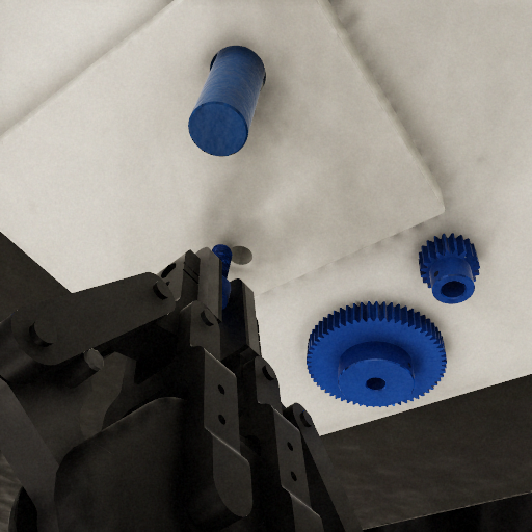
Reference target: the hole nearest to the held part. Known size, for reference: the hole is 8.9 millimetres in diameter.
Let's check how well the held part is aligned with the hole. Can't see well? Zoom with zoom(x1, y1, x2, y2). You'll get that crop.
zoom(170, 210, 280, 320)
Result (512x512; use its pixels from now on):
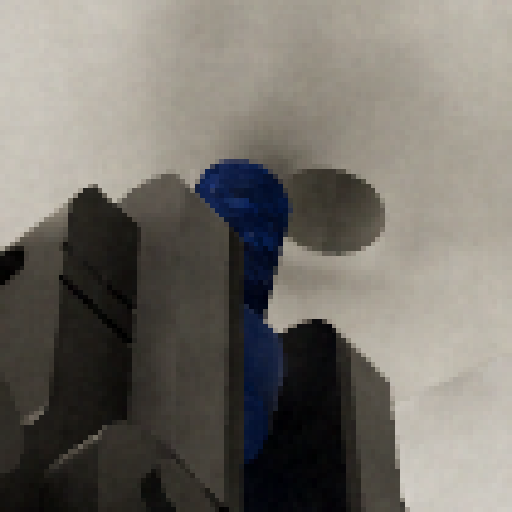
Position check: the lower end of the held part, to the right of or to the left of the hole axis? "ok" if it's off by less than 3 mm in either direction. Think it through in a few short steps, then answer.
Leading end at (243, 198), hole at (328, 213)
Gap along the axis ≈ 3.4 mm
Pushed straight in, it lands at (250, 171)
Its miss has a component of 86.4 px to the left
Scale that way ≈ 12.39 px/mm
Offset = 86.4 / 12.39 = 7.0 mm
So: Left
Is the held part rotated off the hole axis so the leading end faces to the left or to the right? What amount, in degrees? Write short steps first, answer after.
Leading end at (243, 198)
10 mm back along its center line: (222, 277)
If it were straight, that would be at (221, 280)
The difference has a component of 0.6 px to the right
At about 13.05 px/mm, that's 0.6 / 13.05 = 0.0 mm
Its rear end leans asin(0.0 / 10) = 0° that way
So: 0°
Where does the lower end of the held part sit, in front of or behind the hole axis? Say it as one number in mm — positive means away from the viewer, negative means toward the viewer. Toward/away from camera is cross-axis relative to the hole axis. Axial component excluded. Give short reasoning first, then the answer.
Leading end at (243, 198), hole at (328, 213)
Gap along the axis ≈ 3.4 mm
Pushed straight in, it lands at (250, 171)
Its miss has a component of 22.8 px toward the viewer
Scale that way ≈ 9.31 px/mm
Offset = 22.8 / 9.31 = 2.4 mm
So: -2.4
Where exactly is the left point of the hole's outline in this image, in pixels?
(274, 200)
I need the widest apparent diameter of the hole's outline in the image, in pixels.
110
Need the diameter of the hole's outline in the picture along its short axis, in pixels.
82
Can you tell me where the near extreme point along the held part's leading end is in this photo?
(251, 160)
